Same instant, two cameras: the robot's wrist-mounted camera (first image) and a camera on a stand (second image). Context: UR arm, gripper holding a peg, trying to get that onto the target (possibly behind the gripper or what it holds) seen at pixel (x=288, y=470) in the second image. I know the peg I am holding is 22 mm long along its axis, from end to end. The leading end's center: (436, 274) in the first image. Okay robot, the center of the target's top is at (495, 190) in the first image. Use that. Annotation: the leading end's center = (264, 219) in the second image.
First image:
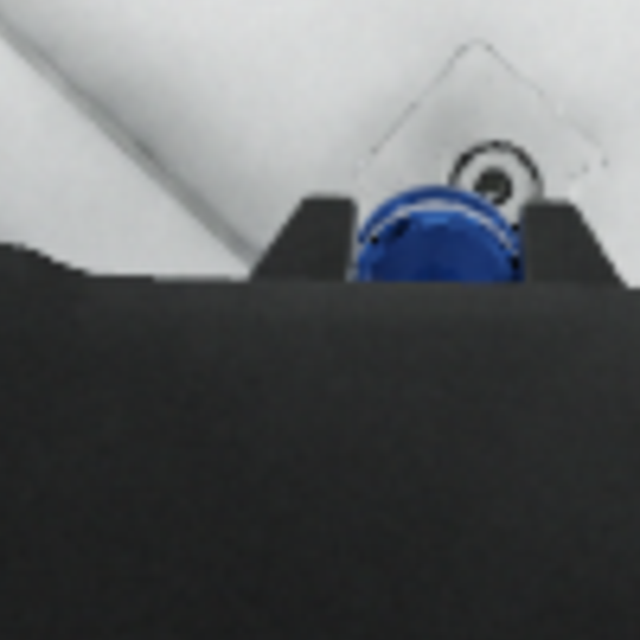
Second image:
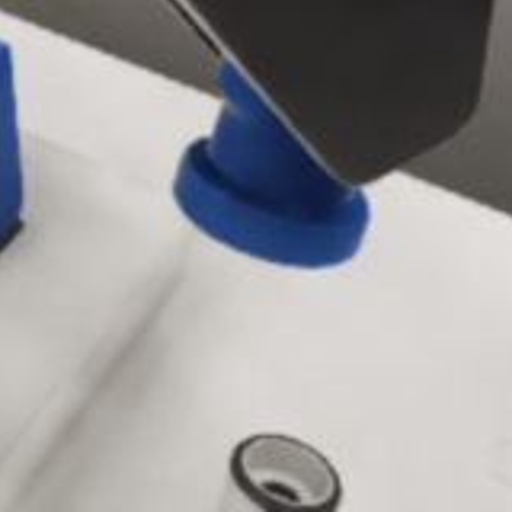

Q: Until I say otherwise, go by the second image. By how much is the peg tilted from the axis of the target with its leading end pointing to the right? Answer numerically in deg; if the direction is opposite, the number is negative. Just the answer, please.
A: 1
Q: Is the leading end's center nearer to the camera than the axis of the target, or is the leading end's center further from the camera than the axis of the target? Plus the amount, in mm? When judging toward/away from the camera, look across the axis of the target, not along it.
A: 2 mm further
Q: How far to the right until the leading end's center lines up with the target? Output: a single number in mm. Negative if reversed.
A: 7
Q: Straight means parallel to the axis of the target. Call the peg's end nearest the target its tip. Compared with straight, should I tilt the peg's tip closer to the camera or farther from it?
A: Farther from the camera.
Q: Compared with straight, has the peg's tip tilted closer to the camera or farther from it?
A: Closer to the camera.
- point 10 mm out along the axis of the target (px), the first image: (504, 205)
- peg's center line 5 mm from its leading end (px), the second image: (285, 154)
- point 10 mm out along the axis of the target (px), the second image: (330, 346)
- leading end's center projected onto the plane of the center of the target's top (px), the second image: (200, 417)
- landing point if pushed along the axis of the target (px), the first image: (426, 244)
